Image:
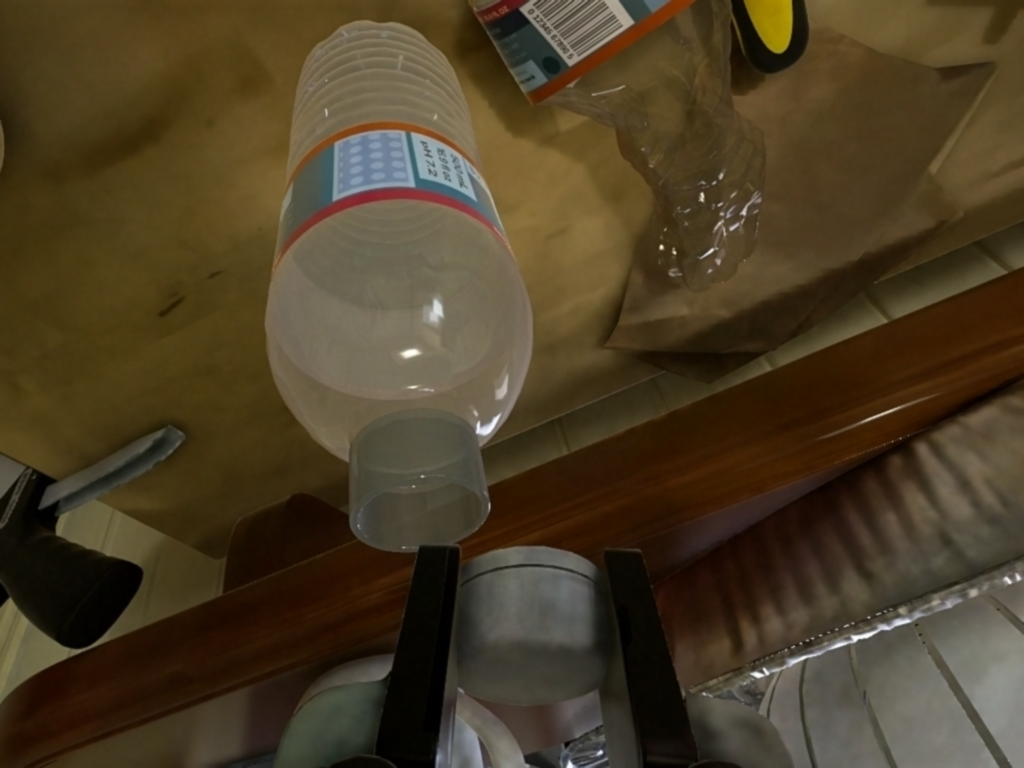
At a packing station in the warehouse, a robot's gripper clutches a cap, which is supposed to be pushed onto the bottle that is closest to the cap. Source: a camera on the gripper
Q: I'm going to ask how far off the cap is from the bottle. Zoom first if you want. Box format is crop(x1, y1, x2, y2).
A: crop(310, 278, 800, 768)
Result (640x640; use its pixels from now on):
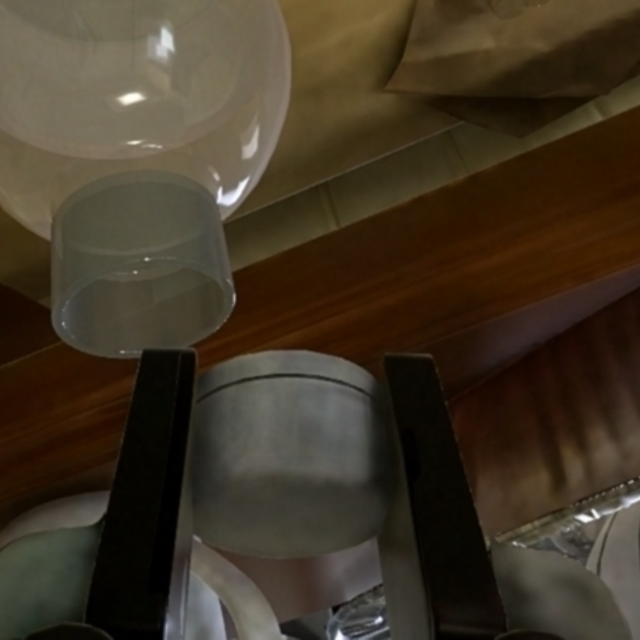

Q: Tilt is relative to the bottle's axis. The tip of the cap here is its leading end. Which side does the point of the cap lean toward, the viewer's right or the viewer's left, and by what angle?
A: The viewer's right, 10°

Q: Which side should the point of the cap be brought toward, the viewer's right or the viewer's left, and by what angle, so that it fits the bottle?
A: The viewer's left, 10°

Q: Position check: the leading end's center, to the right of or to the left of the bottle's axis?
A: Right

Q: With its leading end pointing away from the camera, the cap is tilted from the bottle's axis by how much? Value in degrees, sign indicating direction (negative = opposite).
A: 5

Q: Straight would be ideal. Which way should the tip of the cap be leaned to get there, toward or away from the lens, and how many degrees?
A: Toward the lens, 5°

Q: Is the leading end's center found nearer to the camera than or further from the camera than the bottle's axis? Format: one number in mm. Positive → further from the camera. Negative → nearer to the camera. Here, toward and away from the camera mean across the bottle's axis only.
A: 3

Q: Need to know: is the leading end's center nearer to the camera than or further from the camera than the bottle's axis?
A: Further

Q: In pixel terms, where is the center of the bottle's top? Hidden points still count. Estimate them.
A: [146, 313]

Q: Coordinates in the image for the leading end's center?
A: [284, 403]

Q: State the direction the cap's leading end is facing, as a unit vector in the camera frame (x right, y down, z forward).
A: [-0.01, -0.67, 0.75]

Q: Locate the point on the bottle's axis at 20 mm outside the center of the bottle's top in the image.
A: [159, 451]

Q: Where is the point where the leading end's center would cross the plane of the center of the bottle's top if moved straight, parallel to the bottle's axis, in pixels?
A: [263, 304]

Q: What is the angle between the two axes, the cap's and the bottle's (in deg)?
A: 11°
